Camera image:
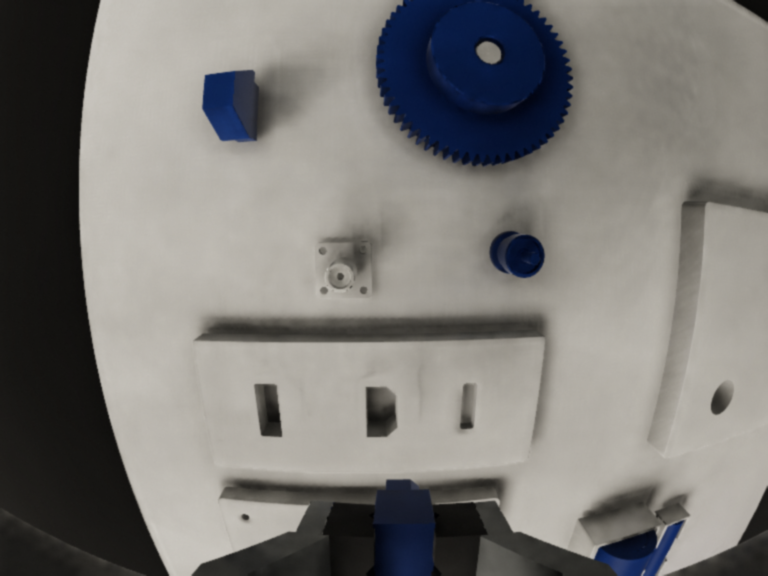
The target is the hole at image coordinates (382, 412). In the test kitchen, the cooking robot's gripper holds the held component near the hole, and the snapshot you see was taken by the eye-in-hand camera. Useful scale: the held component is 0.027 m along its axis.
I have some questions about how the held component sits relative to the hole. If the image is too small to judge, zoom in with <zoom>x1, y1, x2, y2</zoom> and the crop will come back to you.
<zoom>250, 256, 570, 576</zoom>
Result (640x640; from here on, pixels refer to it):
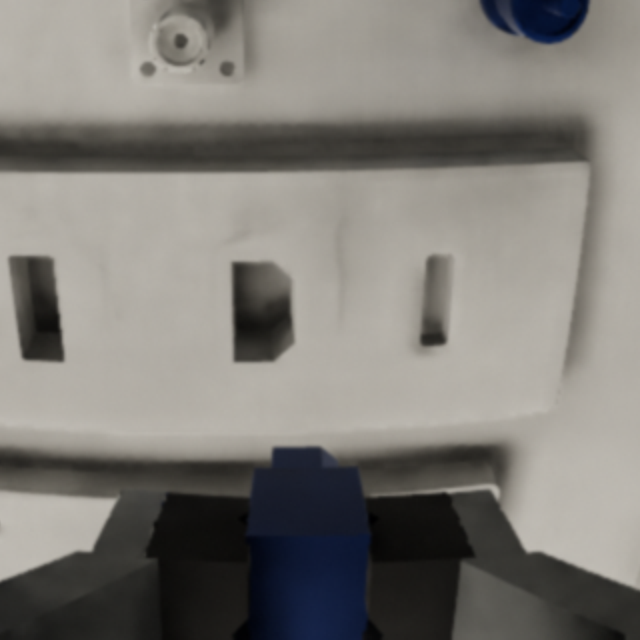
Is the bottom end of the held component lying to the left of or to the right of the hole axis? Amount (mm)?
Right, 3.5 mm
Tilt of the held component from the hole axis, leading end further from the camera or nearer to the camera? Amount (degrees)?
Further, 14°
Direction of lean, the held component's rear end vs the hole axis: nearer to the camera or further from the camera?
Nearer
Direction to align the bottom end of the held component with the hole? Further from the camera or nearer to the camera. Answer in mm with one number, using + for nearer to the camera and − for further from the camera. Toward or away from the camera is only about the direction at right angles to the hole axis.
10.4
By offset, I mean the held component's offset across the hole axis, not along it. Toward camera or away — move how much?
10.4 mm toward the camera.
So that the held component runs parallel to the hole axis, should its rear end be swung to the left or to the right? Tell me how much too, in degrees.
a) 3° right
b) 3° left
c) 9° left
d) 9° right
a
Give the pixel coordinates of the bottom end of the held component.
(305, 502)
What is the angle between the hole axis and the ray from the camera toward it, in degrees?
28°
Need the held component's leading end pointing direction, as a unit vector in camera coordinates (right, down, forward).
[0.03, 0.07, 1.00]
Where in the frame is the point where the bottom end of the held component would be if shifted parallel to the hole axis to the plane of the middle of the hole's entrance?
(289, 365)
